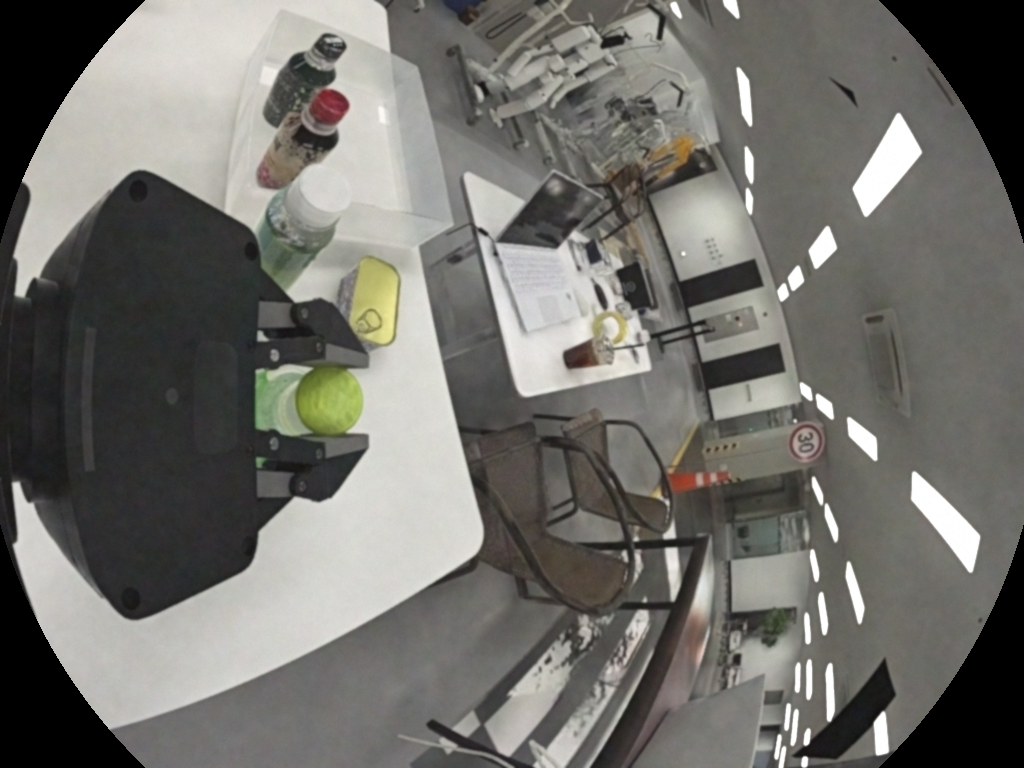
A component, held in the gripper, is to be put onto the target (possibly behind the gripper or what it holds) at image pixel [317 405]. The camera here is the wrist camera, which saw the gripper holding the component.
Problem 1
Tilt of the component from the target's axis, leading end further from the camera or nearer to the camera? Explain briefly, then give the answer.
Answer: If it were straight, the component would be seen about 27° from end-on
It's seen about 7° from end-on
Its rear end leans 27 - 7 = 20° nearer to the camera, so its leading end points further from the camera
So: further

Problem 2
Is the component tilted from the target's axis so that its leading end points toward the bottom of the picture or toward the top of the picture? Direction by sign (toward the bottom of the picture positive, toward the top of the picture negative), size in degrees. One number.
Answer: -2

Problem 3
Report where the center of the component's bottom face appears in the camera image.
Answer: (326, 400)

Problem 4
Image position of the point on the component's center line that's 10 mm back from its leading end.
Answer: (329, 400)

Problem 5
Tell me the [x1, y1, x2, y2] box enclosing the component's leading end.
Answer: [293, 366, 359, 435]

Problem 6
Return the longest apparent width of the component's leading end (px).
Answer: 70

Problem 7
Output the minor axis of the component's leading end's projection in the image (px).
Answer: 66

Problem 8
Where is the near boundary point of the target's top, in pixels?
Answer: (294, 416)

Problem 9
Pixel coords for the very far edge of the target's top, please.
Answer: (339, 396)

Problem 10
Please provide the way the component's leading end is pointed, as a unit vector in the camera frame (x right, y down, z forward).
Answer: [-0.59, 0.06, 0.81]

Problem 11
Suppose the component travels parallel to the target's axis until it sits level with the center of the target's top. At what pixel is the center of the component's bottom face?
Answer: (317, 405)
